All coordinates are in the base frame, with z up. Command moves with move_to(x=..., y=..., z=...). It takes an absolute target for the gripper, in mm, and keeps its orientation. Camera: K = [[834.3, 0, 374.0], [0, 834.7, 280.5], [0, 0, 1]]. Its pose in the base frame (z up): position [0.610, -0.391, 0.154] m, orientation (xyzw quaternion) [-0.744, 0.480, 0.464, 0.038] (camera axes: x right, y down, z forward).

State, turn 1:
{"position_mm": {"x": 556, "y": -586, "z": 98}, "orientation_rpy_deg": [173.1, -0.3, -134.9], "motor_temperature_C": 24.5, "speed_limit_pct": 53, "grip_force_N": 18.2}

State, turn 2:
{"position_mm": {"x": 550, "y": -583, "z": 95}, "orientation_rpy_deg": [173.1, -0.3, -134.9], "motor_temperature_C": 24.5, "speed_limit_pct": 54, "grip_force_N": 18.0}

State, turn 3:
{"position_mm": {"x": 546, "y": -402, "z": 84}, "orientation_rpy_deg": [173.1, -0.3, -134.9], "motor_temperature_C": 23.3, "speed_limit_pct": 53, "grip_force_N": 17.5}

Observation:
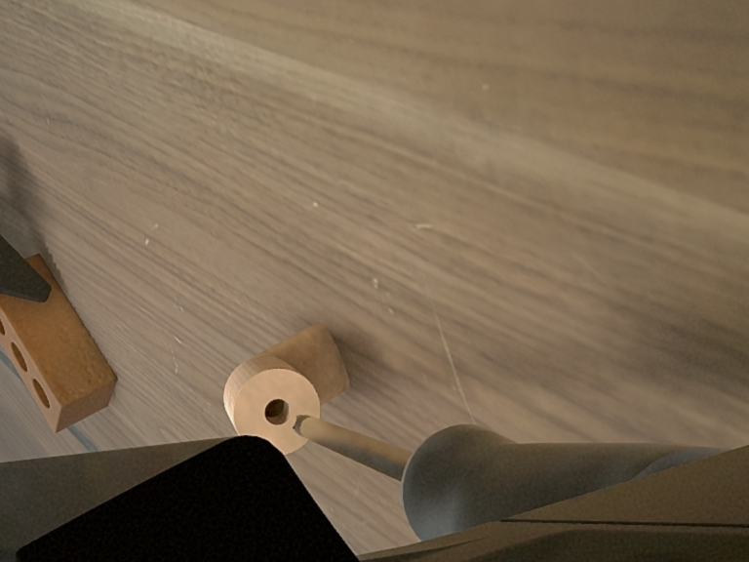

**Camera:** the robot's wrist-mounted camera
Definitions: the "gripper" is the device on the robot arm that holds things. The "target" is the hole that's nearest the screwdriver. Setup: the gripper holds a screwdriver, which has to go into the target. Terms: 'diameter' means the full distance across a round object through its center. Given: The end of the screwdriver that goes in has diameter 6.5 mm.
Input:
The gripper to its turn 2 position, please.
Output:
move_to(x=550, y=-583, z=95)
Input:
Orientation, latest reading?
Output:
[173.1, -0.3, -134.9]
